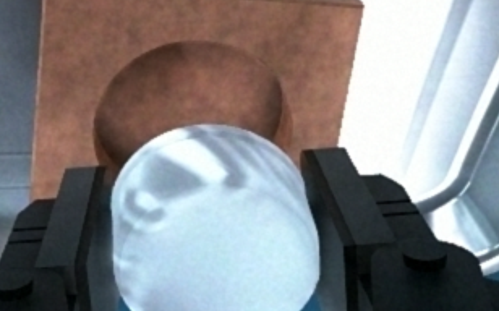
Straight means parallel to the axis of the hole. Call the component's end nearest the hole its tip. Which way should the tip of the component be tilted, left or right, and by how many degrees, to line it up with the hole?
Left, 4 degrees

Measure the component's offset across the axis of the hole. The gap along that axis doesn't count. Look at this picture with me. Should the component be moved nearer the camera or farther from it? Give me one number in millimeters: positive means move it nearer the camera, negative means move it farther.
+3 mm

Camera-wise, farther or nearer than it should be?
Farther
